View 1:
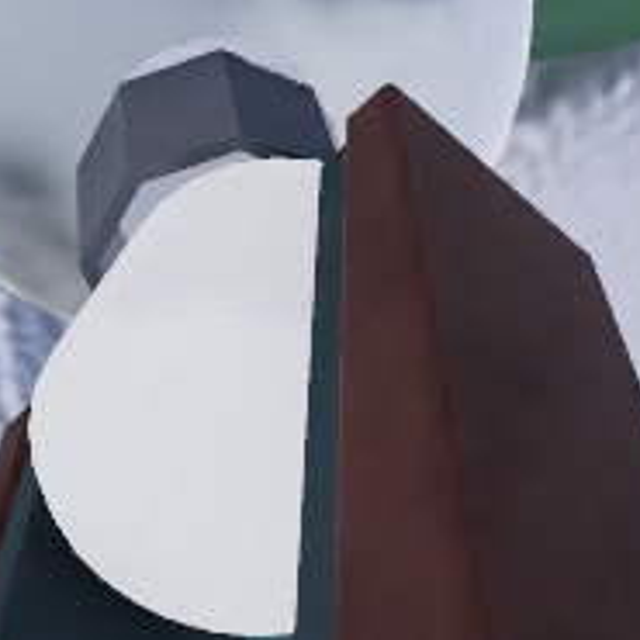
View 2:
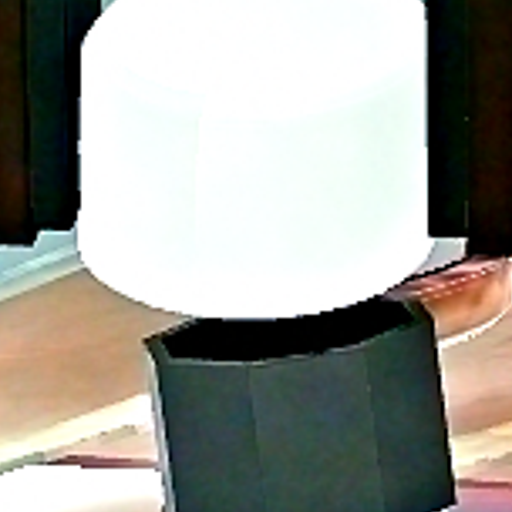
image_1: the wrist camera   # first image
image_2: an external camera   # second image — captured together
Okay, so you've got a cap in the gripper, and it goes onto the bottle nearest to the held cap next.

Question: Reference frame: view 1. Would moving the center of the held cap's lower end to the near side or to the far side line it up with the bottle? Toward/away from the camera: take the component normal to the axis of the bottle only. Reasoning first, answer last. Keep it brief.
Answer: View 1: leading end at (295, 324), bottle at (229, 262)
View 2: leading end at (256, 233), bottle at (284, 329)
Let g be the gap along the axis, d the offset away from view 1's camera, and s the offset to the right in view 1
s ≈ 3.9 mm
In view 1 it looks 5.6 mm out along the axis: 0.57 g + 0.82 d - 0.03 s = 5.6
In view 2 it looks 7.8 mm out along the axis: 0.98 g + 0.15 d + 0.16 s = 7.8
Solving: g = 7.0 mm, d = 2.1 mm
Answer: near side
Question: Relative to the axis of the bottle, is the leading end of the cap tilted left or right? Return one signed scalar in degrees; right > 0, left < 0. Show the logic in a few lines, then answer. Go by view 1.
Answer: Leading end at (295, 324)
10 mm back along its center line: (274, 403)
If it were straight, that would be at (317, 412)
The difference has a component of 40.0 px left
At about 14.48 px/mm, that's 40.0 / 14.48 = 2.8 mm
Its tail end leans asin(2.8 / 10) = 16° that way, so its leading end points right
Answer: 16
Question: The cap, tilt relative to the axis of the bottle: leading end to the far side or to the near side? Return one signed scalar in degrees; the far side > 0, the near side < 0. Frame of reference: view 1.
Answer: 7
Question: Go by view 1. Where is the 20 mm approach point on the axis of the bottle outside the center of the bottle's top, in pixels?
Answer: (262, 432)
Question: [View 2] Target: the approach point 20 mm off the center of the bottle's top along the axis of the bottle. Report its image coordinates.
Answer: (251, 79)
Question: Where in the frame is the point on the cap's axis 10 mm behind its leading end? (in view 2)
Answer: (253, 120)
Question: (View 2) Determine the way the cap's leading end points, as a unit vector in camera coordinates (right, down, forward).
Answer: [0.06, 0.83, 0.55]
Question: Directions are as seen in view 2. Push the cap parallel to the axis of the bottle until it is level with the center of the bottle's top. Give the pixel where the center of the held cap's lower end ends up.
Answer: (267, 320)
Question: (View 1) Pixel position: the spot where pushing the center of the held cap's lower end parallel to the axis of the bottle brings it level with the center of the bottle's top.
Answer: (282, 271)
